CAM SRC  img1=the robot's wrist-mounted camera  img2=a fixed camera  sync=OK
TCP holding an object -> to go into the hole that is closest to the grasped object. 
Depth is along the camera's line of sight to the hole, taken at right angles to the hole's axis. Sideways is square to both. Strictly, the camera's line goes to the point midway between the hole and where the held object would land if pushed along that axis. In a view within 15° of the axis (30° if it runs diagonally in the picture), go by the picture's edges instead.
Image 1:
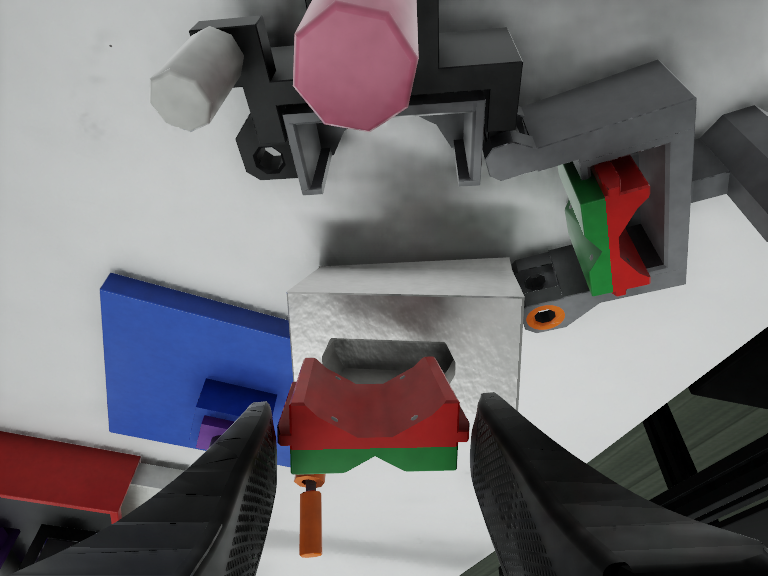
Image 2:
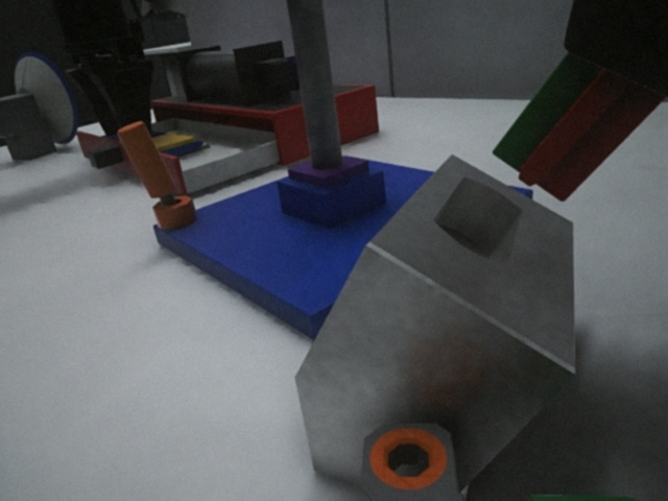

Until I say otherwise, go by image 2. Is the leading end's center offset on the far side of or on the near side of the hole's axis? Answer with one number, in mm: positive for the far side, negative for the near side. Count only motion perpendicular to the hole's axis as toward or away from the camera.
2.4
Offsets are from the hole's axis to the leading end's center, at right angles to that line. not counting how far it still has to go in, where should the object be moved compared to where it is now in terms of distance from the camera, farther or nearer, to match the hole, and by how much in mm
nearer, 2.4 mm
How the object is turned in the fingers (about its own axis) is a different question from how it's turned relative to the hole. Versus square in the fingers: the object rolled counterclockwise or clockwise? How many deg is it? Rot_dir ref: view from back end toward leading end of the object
1 degree clockwise
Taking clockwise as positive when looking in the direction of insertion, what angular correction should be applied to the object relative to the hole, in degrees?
-2°
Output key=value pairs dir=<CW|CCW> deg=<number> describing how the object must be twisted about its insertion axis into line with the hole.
dir=CCW deg=2
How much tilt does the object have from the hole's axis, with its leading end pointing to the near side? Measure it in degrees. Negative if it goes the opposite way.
-13
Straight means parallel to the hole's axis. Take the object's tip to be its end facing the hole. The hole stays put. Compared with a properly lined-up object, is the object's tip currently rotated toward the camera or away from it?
The tip is rotated 13° away from the camera.
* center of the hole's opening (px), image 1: (387, 365)
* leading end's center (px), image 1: (369, 384)
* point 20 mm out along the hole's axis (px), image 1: (378, 390)
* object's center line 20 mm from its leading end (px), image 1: (372, 411)
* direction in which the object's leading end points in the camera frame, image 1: [-0.07, -0.17, 0.98]
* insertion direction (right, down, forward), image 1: [0.16, -0.25, 0.95]
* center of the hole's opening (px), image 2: (483, 214)
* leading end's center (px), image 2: (545, 144)
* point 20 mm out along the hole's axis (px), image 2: (525, 150)
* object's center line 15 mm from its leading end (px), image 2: (588, 94)
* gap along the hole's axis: 23.1 mm
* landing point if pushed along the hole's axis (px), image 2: (495, 218)
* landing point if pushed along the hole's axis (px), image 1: (381, 356)
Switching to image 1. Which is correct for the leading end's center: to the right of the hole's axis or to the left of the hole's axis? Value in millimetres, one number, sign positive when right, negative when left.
-3.2
